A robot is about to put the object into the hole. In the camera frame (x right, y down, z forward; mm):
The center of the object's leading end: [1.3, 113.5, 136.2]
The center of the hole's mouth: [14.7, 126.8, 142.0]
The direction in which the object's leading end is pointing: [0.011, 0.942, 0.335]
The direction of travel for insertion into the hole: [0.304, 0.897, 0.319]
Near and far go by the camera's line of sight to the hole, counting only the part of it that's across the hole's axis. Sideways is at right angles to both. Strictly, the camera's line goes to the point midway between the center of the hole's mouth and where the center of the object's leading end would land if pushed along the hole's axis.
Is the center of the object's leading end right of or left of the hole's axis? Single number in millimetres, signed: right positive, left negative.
-8.0

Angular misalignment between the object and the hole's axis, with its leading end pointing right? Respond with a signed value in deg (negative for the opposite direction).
-16

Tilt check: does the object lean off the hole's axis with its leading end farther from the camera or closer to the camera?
Farther
